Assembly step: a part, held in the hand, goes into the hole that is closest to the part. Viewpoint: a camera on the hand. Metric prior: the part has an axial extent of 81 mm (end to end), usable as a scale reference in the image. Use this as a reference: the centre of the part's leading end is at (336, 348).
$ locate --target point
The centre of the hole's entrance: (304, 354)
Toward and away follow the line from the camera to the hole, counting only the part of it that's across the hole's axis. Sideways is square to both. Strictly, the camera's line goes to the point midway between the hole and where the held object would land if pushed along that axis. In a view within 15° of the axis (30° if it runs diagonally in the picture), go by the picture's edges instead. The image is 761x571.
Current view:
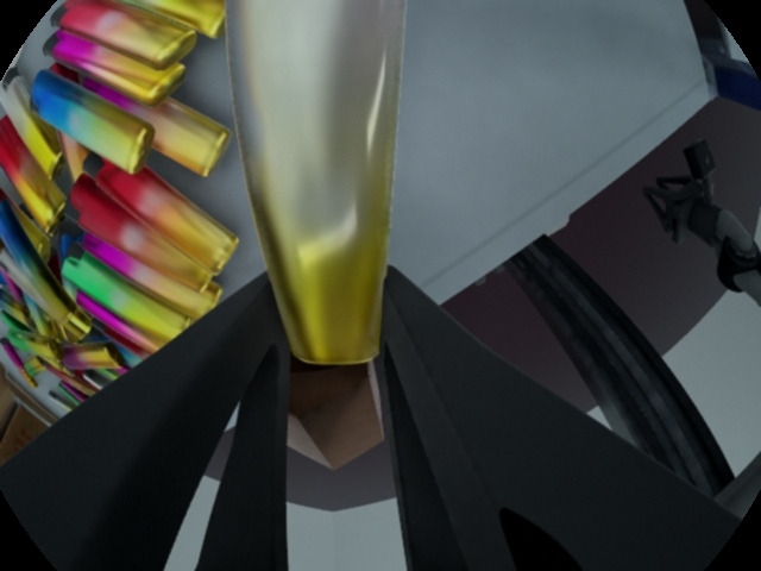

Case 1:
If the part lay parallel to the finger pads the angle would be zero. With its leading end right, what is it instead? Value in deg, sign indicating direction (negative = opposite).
0

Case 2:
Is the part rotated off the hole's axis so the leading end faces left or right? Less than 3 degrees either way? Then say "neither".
left

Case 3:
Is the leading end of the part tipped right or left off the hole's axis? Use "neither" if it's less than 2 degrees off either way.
left

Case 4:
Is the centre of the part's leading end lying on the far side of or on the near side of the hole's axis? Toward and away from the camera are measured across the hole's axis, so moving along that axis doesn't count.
near side

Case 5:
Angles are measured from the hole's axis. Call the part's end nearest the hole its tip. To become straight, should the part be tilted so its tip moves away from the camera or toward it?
It should be tilted so its tip moves toward the camera.

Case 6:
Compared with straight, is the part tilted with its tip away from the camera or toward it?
It's tilted with its tip away from the camera.

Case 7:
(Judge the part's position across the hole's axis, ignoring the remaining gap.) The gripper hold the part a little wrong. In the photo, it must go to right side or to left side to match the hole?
Left side

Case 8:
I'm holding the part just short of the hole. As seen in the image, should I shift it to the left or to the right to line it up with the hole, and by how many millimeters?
To the left, 8.0 mm
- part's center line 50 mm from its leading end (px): (316, 128)
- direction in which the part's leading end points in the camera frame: [-0.04, 0.71, 0.70]
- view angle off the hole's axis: 45 degrees
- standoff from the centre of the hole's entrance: 3.9 mm
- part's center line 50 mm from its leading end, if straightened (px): (280, 125)
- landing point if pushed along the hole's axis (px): (339, 359)
